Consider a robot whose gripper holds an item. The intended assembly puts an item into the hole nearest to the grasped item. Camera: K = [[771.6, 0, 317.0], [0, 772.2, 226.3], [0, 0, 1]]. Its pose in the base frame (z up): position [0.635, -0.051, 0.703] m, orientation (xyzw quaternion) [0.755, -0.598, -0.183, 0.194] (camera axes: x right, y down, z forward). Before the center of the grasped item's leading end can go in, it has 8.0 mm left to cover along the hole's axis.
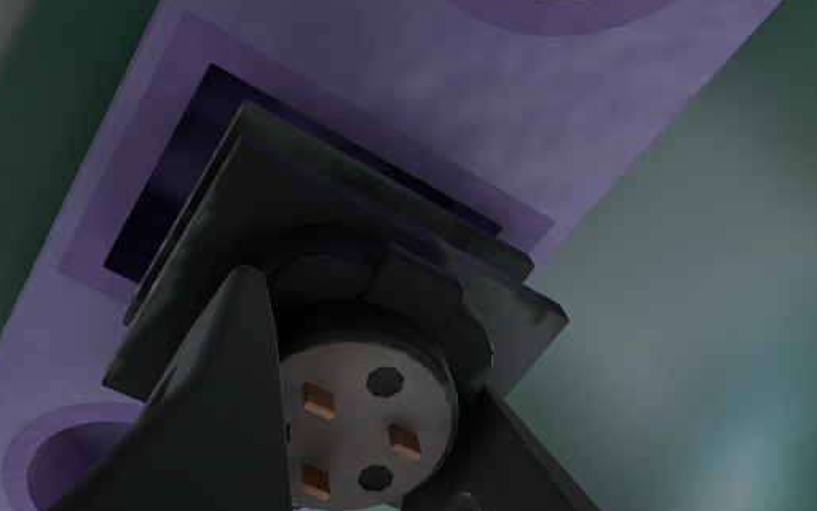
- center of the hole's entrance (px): [297, 247]
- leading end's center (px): [326, 283]
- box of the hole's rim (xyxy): [101, 62, 504, 392]
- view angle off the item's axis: 30.1 degrees
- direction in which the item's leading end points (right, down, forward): [-0.05, -0.43, 0.90]
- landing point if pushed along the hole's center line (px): [327, 256]

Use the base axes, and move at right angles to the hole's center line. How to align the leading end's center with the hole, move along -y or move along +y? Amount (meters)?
0.0054 m +y

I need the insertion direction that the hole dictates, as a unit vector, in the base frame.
[0.00, 0.00, -1.00]

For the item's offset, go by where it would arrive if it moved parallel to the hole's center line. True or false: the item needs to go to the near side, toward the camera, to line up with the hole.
True

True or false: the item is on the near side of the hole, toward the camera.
False

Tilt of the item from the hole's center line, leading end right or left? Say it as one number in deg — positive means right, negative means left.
-5.0

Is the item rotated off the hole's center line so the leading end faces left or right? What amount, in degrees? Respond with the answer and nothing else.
5.0 degrees left

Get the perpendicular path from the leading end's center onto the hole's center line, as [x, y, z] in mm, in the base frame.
[0.5, 5.4, 0.0]

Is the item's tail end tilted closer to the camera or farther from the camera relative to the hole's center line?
closer

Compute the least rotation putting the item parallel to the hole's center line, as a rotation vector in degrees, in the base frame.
[-4, -6, 0]
